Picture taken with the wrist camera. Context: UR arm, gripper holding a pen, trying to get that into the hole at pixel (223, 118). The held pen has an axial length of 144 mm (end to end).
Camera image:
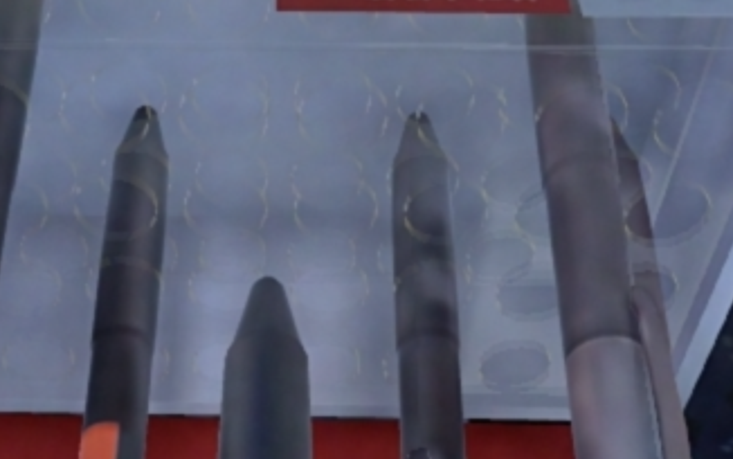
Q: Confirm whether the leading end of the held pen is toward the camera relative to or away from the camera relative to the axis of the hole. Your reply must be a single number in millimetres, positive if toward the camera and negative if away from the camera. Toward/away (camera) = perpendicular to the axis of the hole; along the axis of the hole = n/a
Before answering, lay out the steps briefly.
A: Leading end at x=267, y=282, hole at x=223, y=118
Gap along the axis ≈ 36.6 mm
Pushed straight in, it lands at x=269, y=101
Its miss has a component of 19.0 px toward the camera
Scale that way ≈ 5.91 px/mm
Offset = 19.0 / 5.91 = 3.2 mm
So: +3.2

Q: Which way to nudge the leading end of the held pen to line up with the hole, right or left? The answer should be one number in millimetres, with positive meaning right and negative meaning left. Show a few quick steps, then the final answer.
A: Leading end at x=267, y=282, hole at x=223, y=118
Gap along the axis ≈ 36.6 mm
Pushed straight in, it lands at x=269, y=101
Its miss has a component of 45.6 px right
Scale that way ≈ 6.95 px/mm
Offset = 45.6 / 6.95 = 6.6 mm
So: -6.6
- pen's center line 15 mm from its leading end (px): x=266, y=371
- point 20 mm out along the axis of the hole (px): x=219, y=212
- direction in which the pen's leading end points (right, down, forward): [0.02, -0.83, 0.56]
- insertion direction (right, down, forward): [0.01, -0.83, 0.56]
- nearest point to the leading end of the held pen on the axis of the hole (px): x=215, y=299
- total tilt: 0°
